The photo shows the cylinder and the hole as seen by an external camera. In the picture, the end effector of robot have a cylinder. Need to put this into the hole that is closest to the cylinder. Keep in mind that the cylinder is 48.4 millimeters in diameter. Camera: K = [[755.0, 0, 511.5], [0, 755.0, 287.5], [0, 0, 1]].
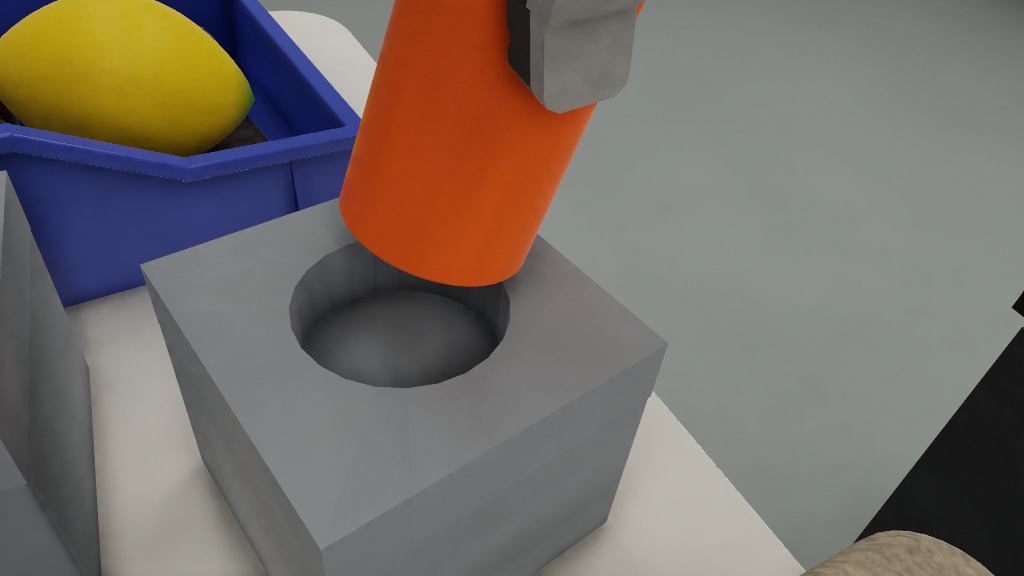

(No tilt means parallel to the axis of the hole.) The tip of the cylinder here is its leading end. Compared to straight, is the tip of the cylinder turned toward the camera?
Yes
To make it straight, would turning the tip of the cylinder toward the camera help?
No
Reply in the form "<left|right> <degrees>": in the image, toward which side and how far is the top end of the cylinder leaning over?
right 16.1
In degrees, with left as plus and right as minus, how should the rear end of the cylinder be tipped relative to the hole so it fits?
+16.1°
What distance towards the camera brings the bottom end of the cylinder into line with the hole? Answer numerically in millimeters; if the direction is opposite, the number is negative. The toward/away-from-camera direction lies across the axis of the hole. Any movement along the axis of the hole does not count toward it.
+18.1
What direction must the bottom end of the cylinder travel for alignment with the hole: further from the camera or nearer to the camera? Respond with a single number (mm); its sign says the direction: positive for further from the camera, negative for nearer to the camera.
-18.1
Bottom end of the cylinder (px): x=434, y=226
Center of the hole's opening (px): x=402, y=303
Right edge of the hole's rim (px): x=510, y=304
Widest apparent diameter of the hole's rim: 221 px
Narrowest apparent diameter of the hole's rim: 152 px
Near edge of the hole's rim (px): x=399, y=388
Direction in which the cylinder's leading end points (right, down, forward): [-0.36, 0.76, 0.54]
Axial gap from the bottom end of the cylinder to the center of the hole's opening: 9.7 mm
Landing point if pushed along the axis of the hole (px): x=433, y=255
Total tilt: 17.1°
